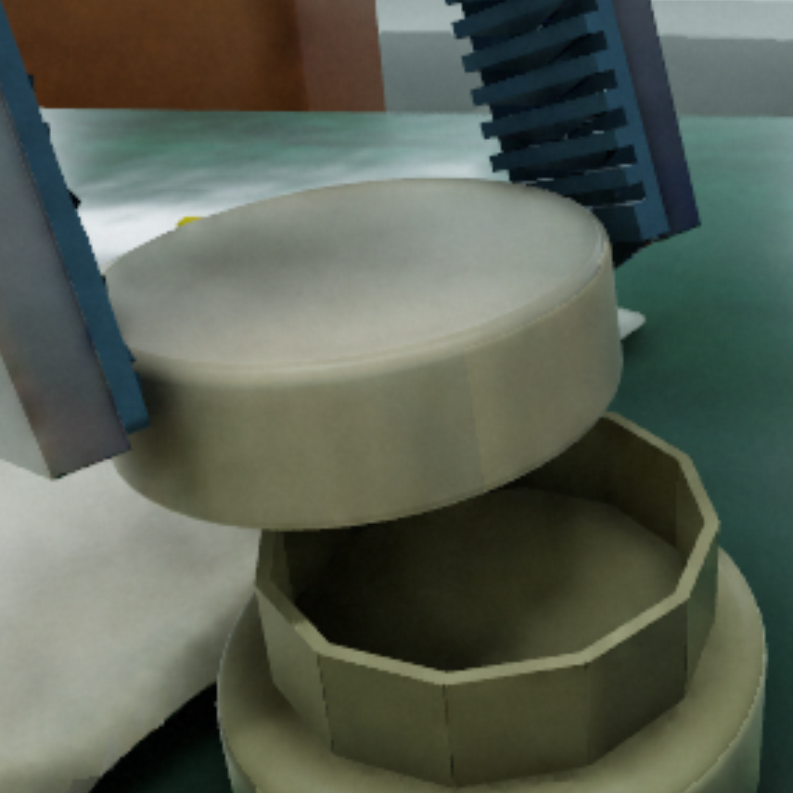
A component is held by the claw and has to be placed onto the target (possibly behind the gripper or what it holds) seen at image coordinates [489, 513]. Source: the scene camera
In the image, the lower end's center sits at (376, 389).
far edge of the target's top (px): (472, 398)
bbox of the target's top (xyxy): [254, 397, 714, 680]
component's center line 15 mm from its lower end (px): (352, 257)
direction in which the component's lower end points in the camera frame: [0.06, 0.91, 0.41]
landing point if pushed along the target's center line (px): (383, 458)

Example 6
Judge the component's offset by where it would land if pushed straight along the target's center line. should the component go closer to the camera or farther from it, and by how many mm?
closer to the camera, 12.2 mm

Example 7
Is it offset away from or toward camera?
Away

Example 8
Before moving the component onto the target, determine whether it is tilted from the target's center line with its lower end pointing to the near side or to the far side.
near side

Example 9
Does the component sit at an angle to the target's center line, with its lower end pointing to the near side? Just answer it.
yes
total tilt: 5°
